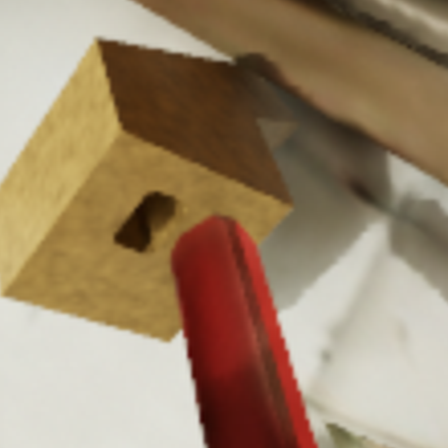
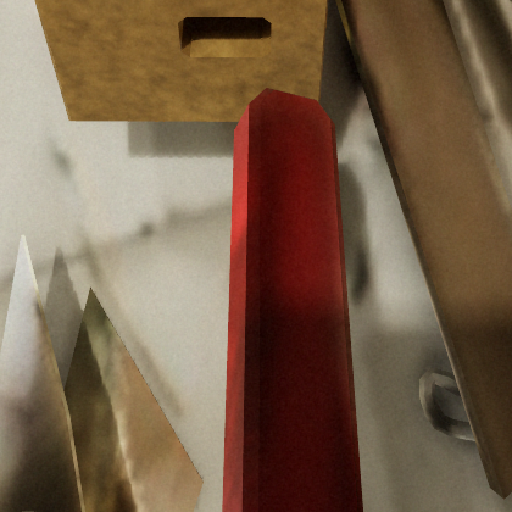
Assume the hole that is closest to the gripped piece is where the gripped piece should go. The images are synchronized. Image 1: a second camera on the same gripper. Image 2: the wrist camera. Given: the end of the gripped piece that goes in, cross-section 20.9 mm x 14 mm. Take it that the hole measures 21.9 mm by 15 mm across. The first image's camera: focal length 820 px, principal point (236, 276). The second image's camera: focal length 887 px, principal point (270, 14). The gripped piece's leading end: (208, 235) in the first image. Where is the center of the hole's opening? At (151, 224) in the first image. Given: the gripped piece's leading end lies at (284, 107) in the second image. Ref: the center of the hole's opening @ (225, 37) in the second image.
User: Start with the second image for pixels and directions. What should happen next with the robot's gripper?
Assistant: Swing the gripped piece's tail end 5.3° away from the viewer, pivoting on its leading end. Roll it 20.1° anticlockwise, as seen from its tail end. Shift the gripped piece 14 mm to the left and 6 mm toward the viewer. Then guide it straight in.
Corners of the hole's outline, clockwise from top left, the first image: (151, 188), (194, 205), (152, 256), (109, 242)
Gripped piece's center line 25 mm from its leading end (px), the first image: (224, 302)
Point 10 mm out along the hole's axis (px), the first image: (158, 248)
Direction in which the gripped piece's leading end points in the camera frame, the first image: [-0.17, -0.69, 0.70]
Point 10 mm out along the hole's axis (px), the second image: (224, 70)
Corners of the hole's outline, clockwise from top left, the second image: (177, 17), (271, 17), (270, 57), (181, 57)
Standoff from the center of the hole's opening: 16 mm
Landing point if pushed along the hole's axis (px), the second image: (283, 52)
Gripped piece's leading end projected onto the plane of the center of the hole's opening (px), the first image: (195, 196)
